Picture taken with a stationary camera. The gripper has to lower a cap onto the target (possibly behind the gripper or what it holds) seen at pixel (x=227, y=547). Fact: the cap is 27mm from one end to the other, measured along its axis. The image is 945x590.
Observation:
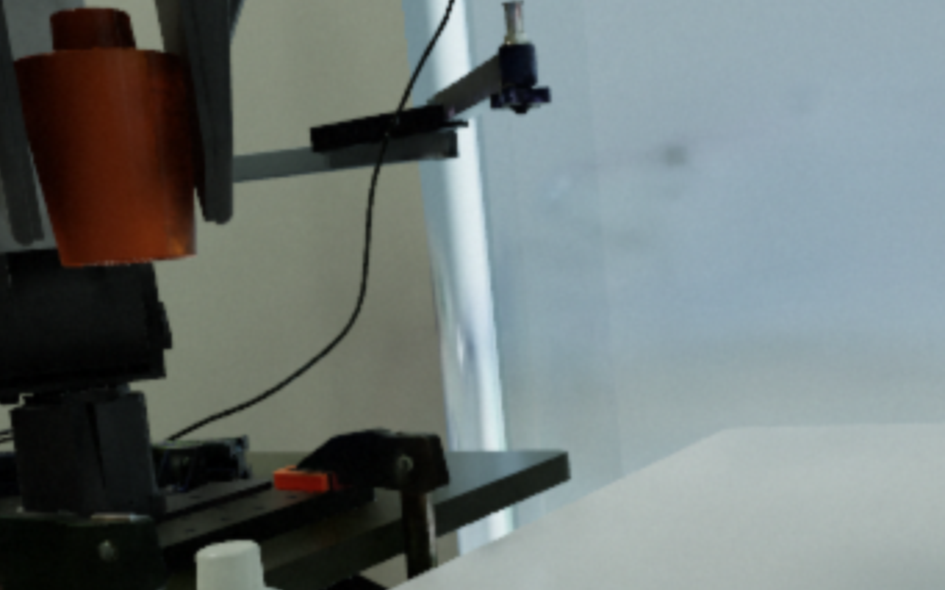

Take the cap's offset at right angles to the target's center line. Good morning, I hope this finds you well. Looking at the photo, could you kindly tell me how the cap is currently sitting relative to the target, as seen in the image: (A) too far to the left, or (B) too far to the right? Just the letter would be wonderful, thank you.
A
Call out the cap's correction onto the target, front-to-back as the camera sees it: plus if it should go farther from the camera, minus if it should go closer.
-12.1 mm
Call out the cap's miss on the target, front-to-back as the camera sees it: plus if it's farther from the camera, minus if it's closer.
+12.1 mm
